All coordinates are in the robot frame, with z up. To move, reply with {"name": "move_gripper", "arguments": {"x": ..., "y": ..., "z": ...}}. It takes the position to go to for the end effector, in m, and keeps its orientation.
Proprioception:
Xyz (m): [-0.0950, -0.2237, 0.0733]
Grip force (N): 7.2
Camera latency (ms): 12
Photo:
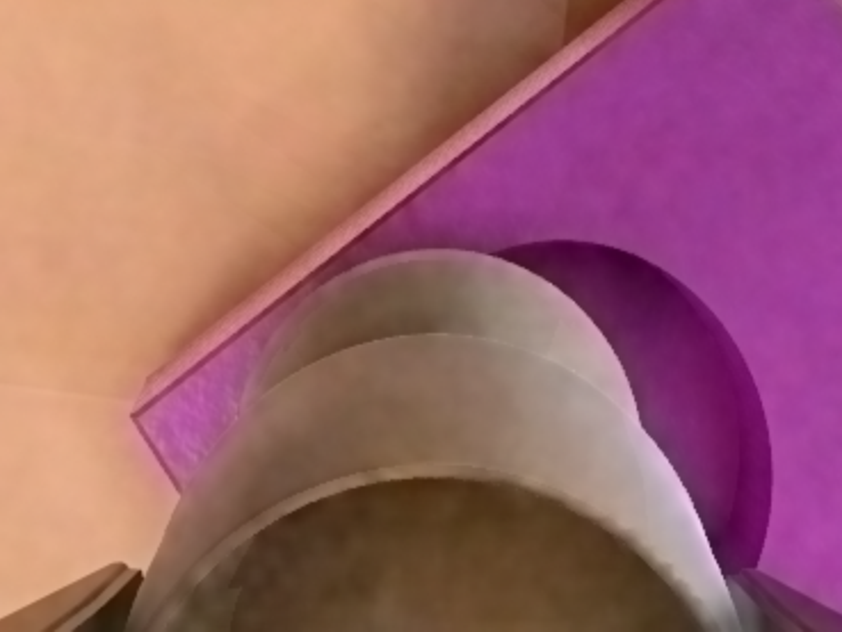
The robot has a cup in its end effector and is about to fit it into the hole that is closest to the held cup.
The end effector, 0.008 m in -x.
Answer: {"name": "move_gripper", "arguments": {"x": -0.1030, "y": -0.2237, "z": 0.0733}}
